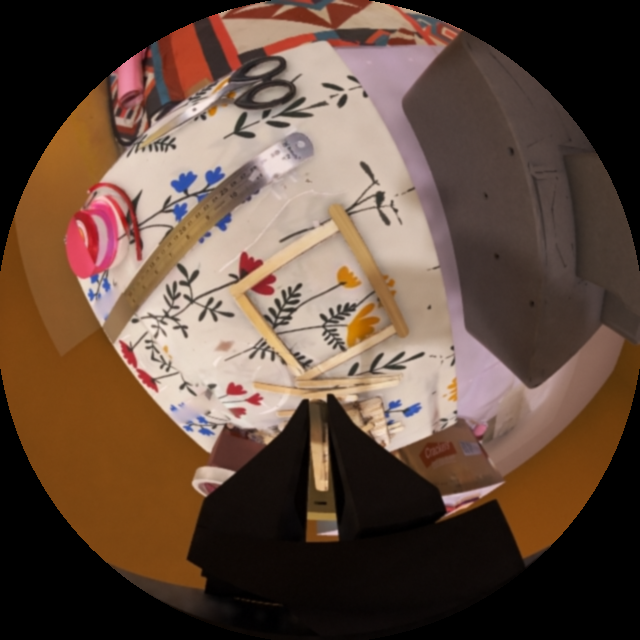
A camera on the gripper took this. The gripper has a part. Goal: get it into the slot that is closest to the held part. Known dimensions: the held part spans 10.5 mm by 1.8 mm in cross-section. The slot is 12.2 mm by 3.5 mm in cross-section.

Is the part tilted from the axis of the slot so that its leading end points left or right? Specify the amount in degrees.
7° right

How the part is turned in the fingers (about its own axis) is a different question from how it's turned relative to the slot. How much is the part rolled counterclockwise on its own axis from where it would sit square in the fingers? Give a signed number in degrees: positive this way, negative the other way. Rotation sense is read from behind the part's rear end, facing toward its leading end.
-11

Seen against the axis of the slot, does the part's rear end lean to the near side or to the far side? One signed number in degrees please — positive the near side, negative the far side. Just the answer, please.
5

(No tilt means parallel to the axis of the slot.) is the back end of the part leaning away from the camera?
no

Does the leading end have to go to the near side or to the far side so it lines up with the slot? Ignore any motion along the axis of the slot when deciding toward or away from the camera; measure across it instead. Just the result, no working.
near side

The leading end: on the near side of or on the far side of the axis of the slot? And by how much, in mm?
1.7 mm to the far side
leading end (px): (322, 490)
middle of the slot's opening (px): (320, 503)
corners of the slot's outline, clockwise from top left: (314, 501), (326, 501), (326, 504), (314, 504)
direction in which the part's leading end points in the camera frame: [0.02, 0.90, 0.43]

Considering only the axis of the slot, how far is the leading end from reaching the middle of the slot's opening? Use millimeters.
Unclear at this size: roughly 24 to 49 mm. A closer look would help.
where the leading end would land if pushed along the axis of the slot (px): (318, 500)
